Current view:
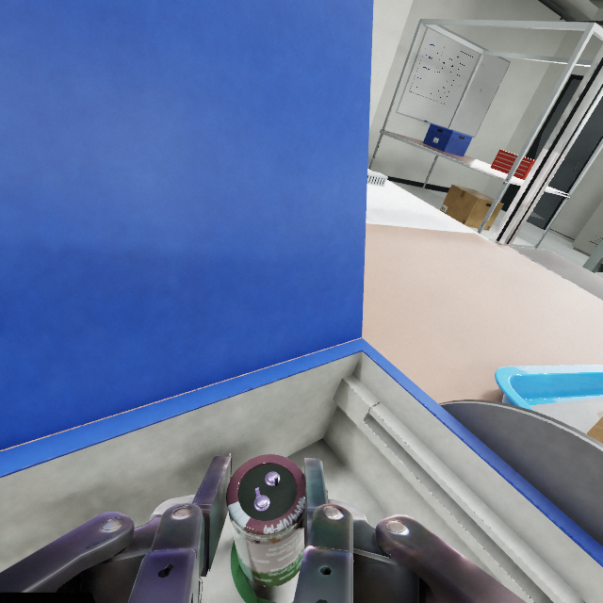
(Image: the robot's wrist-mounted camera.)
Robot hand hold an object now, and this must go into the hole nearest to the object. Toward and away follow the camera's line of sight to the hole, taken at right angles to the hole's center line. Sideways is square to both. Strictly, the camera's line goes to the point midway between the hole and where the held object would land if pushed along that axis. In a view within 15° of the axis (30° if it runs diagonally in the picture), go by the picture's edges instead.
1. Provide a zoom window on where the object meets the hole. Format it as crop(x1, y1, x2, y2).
crop(170, 403, 370, 603)
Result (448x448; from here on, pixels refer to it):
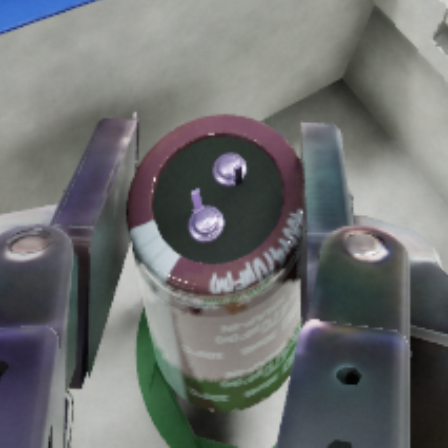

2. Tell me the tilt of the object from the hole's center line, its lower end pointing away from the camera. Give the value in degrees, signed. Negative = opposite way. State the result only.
8.6

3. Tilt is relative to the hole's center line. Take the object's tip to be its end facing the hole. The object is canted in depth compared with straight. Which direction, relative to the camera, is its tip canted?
Away from the camera

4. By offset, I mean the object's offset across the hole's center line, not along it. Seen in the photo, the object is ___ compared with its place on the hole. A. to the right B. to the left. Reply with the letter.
B

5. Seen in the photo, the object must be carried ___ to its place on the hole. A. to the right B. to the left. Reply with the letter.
A

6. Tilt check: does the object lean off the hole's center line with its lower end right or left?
right

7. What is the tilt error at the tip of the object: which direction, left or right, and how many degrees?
Right, 13.1°
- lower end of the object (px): (230, 322)
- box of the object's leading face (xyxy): [153, 243, 306, 415]
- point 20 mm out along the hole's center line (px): (269, 296)
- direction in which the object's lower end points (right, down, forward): [0.00, 0.83, 0.55]
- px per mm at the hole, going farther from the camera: 5.3
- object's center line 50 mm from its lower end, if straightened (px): (297, 175)
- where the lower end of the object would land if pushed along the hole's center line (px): (223, 338)
